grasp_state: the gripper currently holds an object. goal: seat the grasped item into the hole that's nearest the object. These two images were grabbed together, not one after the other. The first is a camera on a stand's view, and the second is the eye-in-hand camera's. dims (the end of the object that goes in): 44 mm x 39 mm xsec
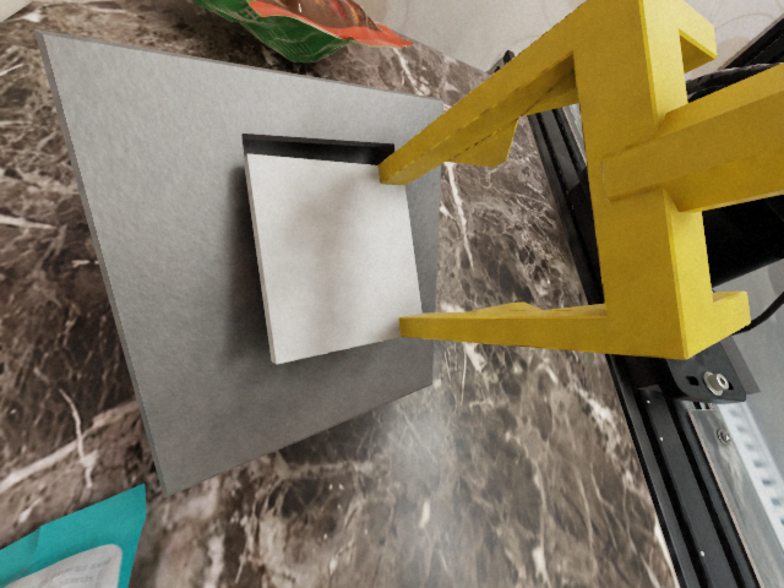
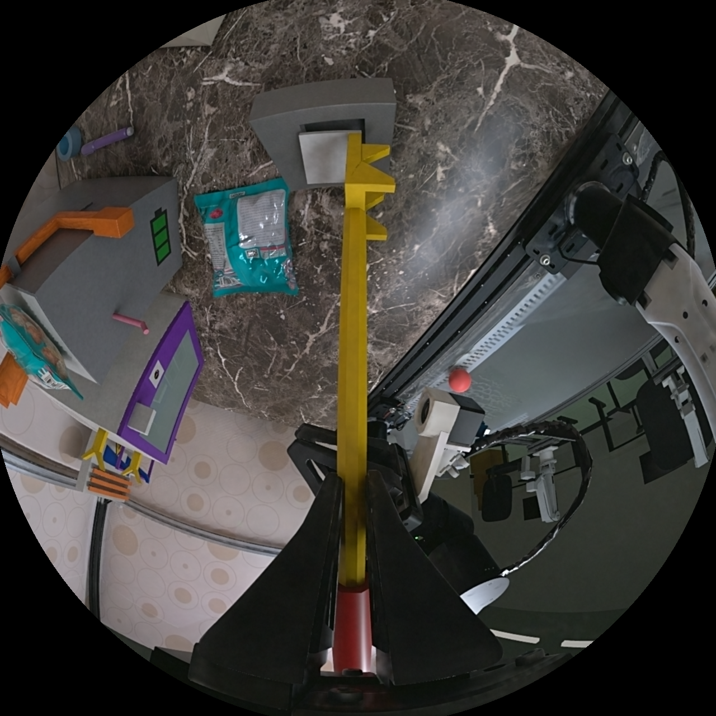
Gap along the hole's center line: 10 mm
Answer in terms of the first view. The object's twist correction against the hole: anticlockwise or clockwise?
The twist correction is anticlockwise.
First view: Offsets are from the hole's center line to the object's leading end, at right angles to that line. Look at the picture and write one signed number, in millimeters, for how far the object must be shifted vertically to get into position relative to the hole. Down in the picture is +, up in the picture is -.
-6 mm
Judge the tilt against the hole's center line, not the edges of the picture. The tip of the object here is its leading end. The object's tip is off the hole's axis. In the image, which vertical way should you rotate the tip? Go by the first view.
Up
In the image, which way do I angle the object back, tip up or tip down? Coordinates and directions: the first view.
Tip up
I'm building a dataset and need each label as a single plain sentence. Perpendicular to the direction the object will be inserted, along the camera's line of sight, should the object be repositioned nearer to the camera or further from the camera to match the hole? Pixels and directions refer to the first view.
It should be repositioned further from the camera.
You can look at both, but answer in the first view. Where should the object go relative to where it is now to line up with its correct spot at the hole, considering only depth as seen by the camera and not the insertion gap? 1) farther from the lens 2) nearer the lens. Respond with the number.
1
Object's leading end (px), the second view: [332, 156]
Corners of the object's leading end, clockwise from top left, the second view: [299, 132], [361, 130], [360, 179], [308, 181]
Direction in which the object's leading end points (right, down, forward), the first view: [-0.52, 0.06, 0.85]
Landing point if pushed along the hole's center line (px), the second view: [332, 146]
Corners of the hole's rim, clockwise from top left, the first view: [241, 133], [394, 143], [394, 297], [266, 326]
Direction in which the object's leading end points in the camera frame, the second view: [0.01, -0.98, 0.22]
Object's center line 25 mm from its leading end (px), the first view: [394, 235]
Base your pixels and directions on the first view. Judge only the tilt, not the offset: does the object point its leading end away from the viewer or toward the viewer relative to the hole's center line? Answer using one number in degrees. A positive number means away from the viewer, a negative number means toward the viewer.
8.2
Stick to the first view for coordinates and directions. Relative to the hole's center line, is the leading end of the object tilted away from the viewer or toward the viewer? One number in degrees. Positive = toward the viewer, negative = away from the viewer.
-8.2
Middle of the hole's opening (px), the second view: [335, 142]
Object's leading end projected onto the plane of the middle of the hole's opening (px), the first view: [323, 250]
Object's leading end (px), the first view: [340, 256]
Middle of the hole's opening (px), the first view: [333, 231]
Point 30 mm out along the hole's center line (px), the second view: [335, 174]
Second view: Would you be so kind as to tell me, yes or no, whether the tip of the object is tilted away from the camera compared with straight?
Yes
